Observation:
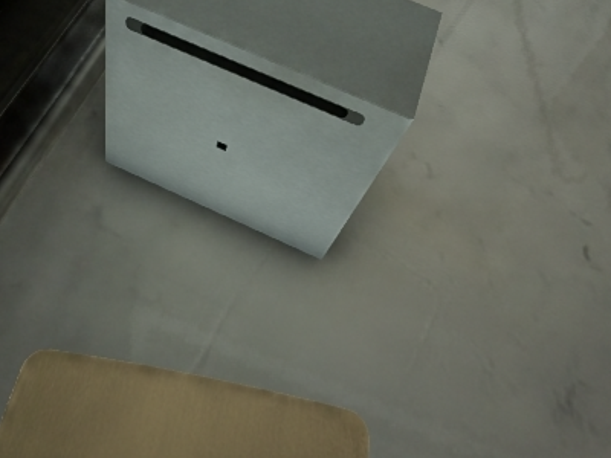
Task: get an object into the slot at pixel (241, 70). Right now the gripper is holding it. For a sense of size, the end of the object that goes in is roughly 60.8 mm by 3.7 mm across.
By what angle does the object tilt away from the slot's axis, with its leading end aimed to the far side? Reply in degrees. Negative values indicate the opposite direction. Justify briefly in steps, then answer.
If it were straight, the object would be seen about 75° from end-on
It's seen about 80° from end-on
Its back end leans 80 - 75 = 5° to the far side, so its leading end points to the near side
Answer: -5
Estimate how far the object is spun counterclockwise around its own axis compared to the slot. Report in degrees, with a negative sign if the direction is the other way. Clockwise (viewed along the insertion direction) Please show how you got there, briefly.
Across its leading end, its midline runs from [44, 344] to [354, 405]
Matched to the slot, that would run from [39, 339] to [349, 409]
So it's rolled about 9° counterclockwise
Answer: 9
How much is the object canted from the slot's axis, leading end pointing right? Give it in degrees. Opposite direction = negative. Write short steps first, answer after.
Leading end at [195, 374]
10 mm back along its center line: [181, 439]
If it were straight, that would be at [169, 434]
The difference has a component of 14.0 px right
At about 6.2 px/mm, that's 14.0 / 6.2 = 2.3 mm
Its back end leans asin(2.3 / 10) = 13° that way, so its leading end points left
Answer: -13
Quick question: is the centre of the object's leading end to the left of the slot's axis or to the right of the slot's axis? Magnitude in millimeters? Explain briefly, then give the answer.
Leading end at [195, 374], slot at [241, 70]
Gap along the axis ≈ 78.5 mm
Pushed straight in, it lands at [323, 74]
Its miss has a component of 75.3 px right
Scale that way ≈ 3.8 px/mm
Offset = 75.3 / 3.8 = 19.8 mm
Answer: right, 19.8 mm
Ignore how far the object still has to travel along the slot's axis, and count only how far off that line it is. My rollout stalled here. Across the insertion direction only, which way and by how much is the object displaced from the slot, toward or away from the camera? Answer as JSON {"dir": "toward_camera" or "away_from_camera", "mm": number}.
{"dir": "toward_camera", "mm": 12.6}
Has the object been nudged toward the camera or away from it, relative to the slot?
Toward it
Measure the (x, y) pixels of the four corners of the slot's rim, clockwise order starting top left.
[141, 22], [349, 110], [344, 119], [140, 33]
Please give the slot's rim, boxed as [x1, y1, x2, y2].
[140, 22, 349, 119]
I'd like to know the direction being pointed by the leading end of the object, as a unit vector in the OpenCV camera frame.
[0.18, -0.80, 0.57]
